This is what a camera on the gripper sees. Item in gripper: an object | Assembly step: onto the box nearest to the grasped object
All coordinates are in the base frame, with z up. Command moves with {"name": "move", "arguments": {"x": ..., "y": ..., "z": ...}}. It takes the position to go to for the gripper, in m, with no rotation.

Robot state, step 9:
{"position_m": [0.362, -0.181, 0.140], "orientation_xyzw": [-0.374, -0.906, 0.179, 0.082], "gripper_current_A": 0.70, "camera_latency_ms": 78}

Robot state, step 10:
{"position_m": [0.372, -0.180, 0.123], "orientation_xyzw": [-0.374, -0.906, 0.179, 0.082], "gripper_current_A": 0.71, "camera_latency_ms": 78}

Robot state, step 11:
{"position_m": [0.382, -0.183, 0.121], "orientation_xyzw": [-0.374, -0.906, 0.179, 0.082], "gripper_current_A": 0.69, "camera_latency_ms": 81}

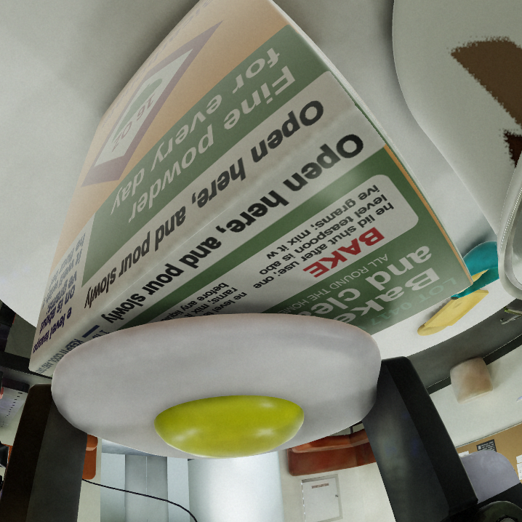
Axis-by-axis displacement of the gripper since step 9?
[0.020, -0.002, -0.019]
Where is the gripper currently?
[0.382, -0.183, 0.121]
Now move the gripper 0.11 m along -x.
{"name": "move", "arguments": {"x": 0.272, "y": -0.183, "z": 0.121}}
